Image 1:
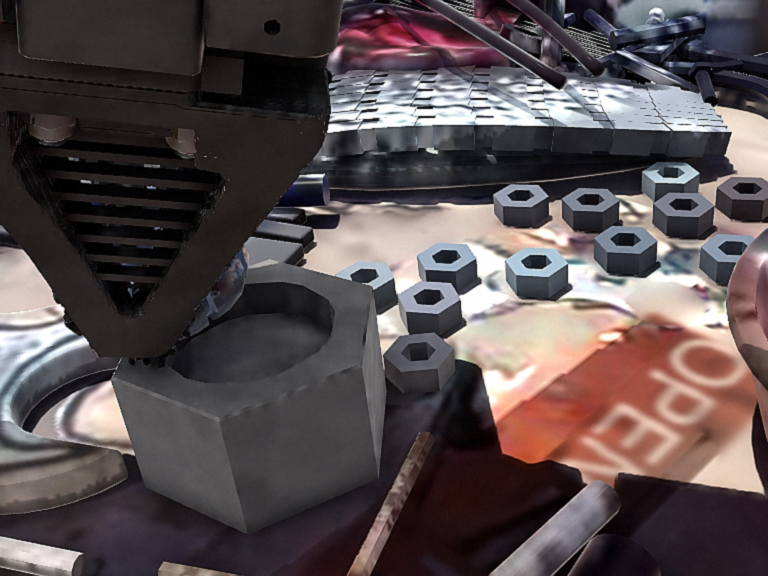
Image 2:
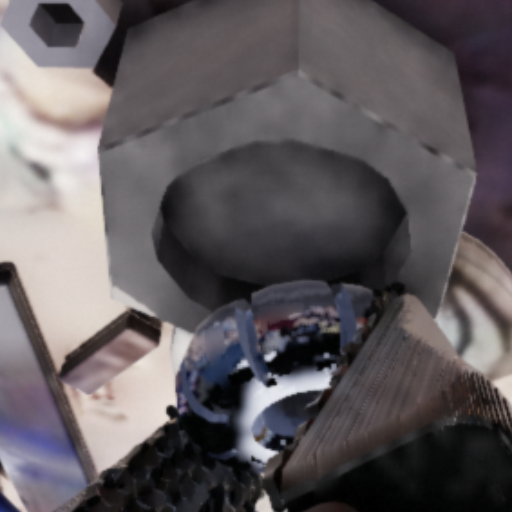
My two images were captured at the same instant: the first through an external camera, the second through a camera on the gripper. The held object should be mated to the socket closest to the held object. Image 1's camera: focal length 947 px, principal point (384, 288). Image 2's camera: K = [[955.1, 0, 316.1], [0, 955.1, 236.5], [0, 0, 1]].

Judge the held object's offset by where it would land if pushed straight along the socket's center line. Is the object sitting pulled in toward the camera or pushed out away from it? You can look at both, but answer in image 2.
Pushed out away from the camera, 19 mm.
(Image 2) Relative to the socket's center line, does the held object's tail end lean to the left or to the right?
right
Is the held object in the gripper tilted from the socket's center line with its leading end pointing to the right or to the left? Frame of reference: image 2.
left
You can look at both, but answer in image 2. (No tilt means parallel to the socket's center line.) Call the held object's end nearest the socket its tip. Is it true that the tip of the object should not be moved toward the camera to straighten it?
Yes
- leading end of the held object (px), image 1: (175, 298)
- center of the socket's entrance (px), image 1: (247, 328)
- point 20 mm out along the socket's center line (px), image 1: (230, 254)
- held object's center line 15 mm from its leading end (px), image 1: (150, 249)
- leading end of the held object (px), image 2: (292, 344)
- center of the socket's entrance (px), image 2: (282, 242)
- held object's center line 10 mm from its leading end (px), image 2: (302, 393)
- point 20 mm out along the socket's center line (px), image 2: (279, 340)
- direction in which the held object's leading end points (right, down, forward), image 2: [-0.18, -0.72, 0.67]
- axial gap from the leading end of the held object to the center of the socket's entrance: 5 mm
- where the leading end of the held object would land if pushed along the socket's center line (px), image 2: (293, 321)
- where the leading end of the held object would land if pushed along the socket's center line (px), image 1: (180, 316)
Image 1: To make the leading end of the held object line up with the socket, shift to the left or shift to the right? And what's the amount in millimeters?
right, 14 mm
